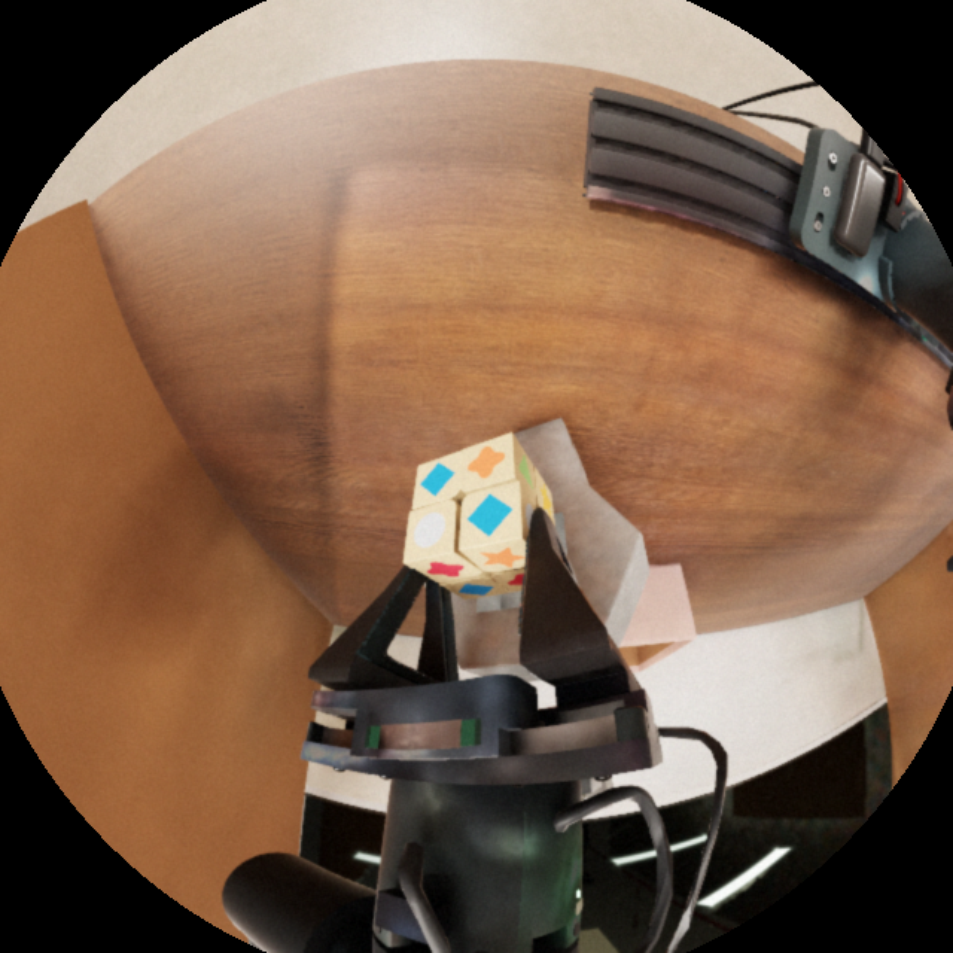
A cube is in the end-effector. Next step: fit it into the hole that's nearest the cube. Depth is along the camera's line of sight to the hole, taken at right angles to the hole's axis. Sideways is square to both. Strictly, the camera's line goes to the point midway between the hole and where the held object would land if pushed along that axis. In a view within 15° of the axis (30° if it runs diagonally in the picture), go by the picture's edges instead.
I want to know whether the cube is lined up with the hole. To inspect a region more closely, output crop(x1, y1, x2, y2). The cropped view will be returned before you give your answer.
crop(410, 440, 630, 660)
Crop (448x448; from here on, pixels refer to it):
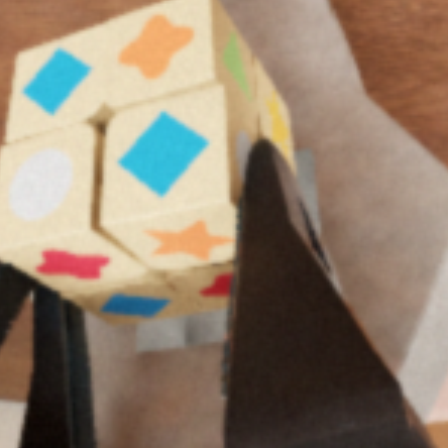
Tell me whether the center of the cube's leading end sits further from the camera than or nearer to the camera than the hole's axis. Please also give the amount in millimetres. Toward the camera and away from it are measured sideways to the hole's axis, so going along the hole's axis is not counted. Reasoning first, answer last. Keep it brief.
Leading end at (203, 217), hole at (226, 248)
Gap along the axis ≈ 19.9 mm
Pushed straight in, it lands at (233, 252)
Its miss has a component of 7.2 px nearer to the camera
Scale that way ≈ 3.04 px/mm
Offset = 7.2 / 3.04 = 2.4 mm
Answer: 2.4 mm nearer
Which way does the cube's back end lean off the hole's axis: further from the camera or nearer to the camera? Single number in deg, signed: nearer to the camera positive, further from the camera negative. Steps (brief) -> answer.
Leading end at (203, 217)
50 mm back along its center line: (99, 115)
If it were straight, that would be at (99, 97)
The difference has a component of 12.5 px nearer to the camera
At about 3.27 px/mm, that's 12.5 / 3.27 = 3.8 mm
Its back end leans asin(3.8 / 50) = 4° that way, so its leading end points further from the camera
Answer: 4
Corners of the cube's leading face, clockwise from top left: (117, 155), (288, 108), (309, 293), (113, 327)
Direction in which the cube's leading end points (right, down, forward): [0.47, 0.54, 0.70]
